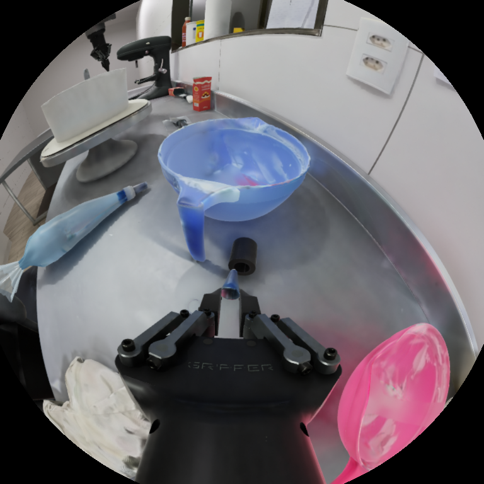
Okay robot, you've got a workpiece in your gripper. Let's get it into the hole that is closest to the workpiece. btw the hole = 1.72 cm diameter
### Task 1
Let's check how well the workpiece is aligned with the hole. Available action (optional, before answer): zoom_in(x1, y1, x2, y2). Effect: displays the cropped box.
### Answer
zoom_in(190, 240, 290, 340)
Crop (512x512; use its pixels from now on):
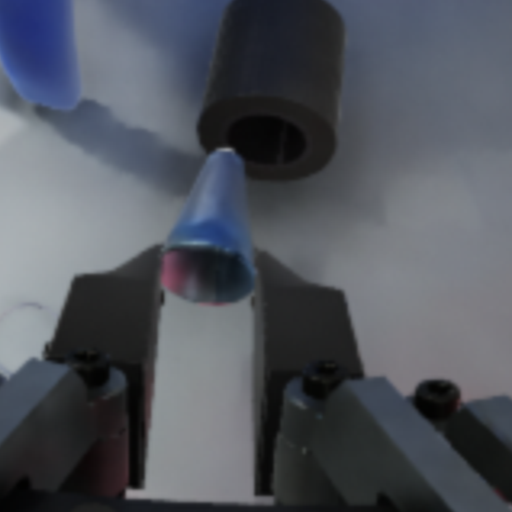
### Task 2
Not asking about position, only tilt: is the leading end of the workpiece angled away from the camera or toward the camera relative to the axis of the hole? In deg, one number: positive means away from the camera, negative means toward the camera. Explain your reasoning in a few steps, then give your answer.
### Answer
Leading end at (227, 154)
30 mm back along its center line: (205, 272)
If it were straight, that would be at (203, 284)
The difference has a component of 10.5 px toward the camera
At about 2.65 px/mm, that's 10.5 / 2.65 = 4.0 mm
Its rear end leans asin(4.0 / 30) = 8° that way, so its leading end points away from the camera
Answer: 8
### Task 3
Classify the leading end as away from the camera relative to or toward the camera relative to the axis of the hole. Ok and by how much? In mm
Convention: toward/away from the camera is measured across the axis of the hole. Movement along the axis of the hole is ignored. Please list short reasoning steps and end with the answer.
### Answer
Leading end at (227, 154), hole at (266, 140)
Gap along the axis ≈ 10.5 mm
Pushed straight in, it lands at (234, 114)
Its miss has a component of 20.5 px toward the camera
Scale that way ≈ 2.95 px/mm
Offset = 20.5 / 2.95 = 6.9 mm
Answer: Toward, 6.9 mm
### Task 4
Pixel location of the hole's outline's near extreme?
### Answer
(271, 115)
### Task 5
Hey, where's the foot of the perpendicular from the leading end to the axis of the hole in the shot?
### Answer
(260, 180)
